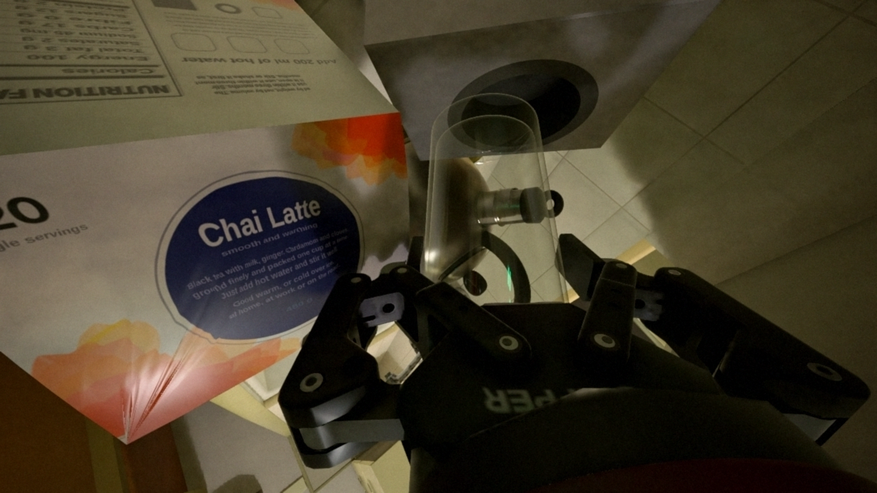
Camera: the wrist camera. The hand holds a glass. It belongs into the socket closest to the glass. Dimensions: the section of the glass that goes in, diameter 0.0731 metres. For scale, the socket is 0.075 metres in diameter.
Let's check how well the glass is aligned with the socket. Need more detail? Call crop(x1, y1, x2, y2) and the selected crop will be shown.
crop(280, 0, 670, 390)
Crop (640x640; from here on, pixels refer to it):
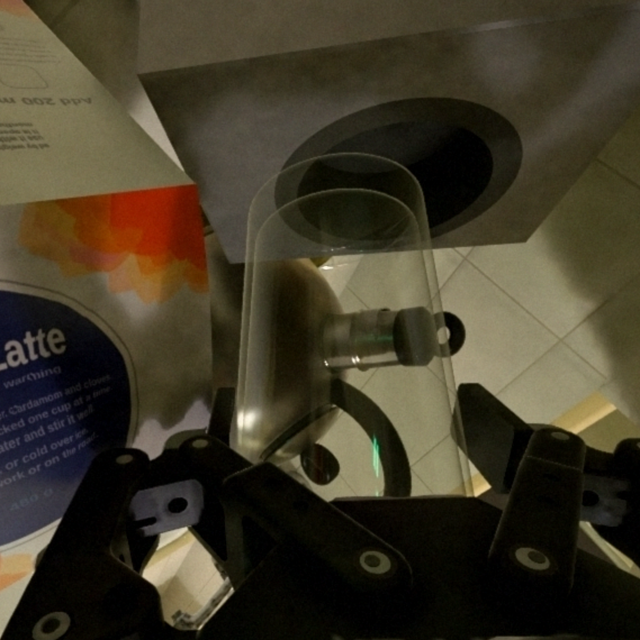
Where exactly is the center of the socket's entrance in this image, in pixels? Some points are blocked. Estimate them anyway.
[389, 193]
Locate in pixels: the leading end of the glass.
[332, 208]
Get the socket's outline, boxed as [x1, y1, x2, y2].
[297, 121, 492, 240]
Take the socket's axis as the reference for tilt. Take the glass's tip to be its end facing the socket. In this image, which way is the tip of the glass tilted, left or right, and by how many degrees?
Left, 2 degrees
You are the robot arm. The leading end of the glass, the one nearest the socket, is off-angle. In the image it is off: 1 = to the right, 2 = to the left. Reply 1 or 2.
2
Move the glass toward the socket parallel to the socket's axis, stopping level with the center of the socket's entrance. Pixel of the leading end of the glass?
[332, 193]
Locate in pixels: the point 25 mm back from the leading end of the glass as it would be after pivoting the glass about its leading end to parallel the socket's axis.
[333, 266]
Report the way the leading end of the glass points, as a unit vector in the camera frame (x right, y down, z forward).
[-0.02, -0.98, 0.17]
